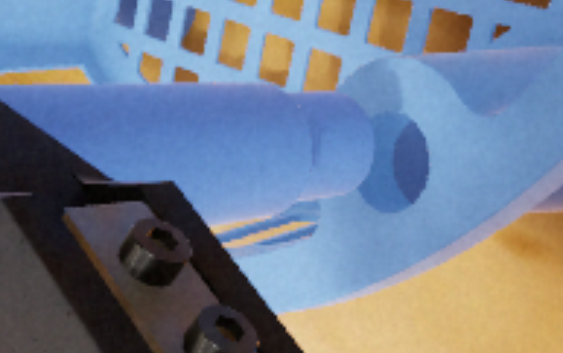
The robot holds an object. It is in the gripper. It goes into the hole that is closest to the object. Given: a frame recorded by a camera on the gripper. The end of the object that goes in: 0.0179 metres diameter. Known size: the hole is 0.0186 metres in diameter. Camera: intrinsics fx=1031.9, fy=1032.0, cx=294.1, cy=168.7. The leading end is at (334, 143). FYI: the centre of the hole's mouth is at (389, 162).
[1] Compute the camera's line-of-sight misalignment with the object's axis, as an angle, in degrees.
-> 36°

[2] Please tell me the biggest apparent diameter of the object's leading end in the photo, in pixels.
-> 105 px

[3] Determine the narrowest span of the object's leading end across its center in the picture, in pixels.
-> 84 px

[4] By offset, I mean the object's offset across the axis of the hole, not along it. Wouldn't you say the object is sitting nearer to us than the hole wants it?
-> Yes

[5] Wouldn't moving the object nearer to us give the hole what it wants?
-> No

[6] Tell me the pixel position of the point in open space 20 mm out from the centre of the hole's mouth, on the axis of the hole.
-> (312, 162)

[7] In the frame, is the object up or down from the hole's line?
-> It's up from the line in the frame.

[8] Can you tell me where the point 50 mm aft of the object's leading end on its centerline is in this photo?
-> (115, 162)

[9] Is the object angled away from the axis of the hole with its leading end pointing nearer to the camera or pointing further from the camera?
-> Further

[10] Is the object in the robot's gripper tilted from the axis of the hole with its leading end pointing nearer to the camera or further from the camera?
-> Further

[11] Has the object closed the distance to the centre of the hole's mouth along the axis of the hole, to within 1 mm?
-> No

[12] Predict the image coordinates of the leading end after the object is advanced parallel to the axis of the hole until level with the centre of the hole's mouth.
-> (396, 144)

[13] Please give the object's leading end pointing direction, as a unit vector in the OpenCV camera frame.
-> [0.62, -0.07, 0.78]

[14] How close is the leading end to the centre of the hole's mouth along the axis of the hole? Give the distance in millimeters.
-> 16.4 mm

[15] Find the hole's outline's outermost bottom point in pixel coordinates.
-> (388, 213)
